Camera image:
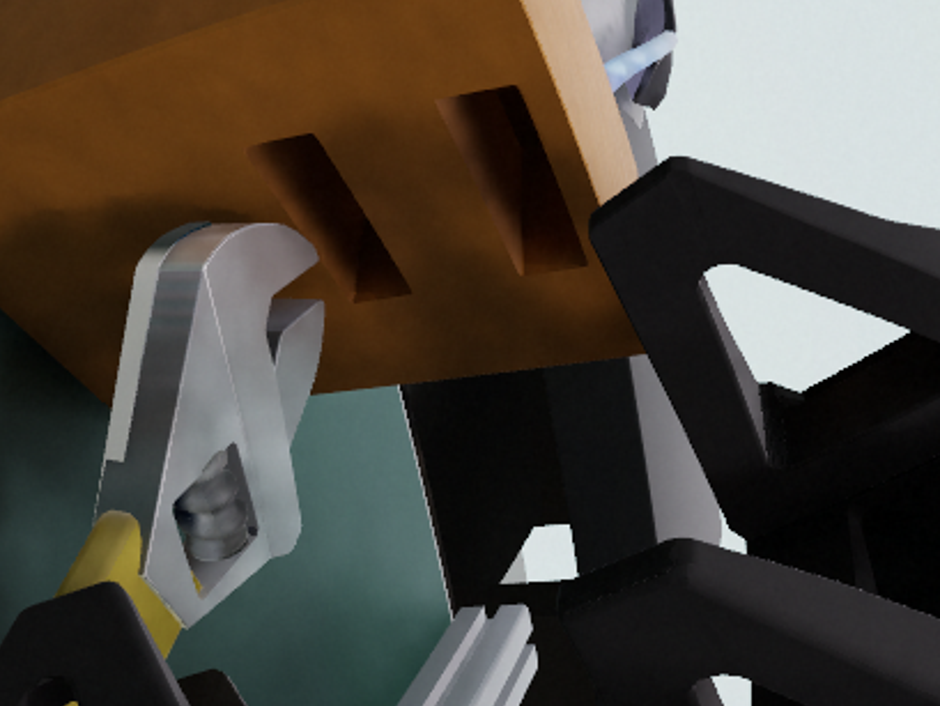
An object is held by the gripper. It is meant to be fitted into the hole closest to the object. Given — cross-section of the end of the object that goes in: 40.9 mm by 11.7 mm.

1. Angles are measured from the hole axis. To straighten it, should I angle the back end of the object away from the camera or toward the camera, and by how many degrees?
Away from the camera, 3 degrees
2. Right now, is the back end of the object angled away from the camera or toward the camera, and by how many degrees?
Toward the camera, 3 degrees
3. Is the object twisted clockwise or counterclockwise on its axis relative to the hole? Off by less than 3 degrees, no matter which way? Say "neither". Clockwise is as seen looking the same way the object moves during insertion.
clockwise
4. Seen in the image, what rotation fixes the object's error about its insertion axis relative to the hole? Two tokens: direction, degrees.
anticlockwise 4
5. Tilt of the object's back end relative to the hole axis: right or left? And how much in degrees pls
13 degrees left
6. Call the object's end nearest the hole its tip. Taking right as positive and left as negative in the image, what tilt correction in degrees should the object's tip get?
-13°
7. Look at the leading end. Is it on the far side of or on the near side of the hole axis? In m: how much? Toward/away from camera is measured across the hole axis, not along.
0.0044 m to the far side
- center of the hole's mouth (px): x=333, y=225
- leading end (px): x=289, y=245
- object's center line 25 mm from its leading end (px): x=230, y=356
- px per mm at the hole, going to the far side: 3.9
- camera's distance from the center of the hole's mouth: 16.9 cm
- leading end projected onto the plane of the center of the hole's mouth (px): x=291, y=234
